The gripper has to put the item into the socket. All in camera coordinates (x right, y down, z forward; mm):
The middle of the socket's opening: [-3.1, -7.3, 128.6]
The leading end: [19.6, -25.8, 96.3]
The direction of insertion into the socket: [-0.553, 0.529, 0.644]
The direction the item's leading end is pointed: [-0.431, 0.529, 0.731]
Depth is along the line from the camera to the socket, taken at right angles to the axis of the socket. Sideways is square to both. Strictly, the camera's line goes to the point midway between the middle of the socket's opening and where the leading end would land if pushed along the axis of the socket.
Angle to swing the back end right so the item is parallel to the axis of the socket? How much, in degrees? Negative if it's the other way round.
+5.3
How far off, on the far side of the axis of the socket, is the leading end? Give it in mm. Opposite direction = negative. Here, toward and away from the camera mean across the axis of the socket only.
-6.1
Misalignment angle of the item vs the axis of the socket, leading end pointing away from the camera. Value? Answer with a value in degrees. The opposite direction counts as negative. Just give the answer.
+6.8
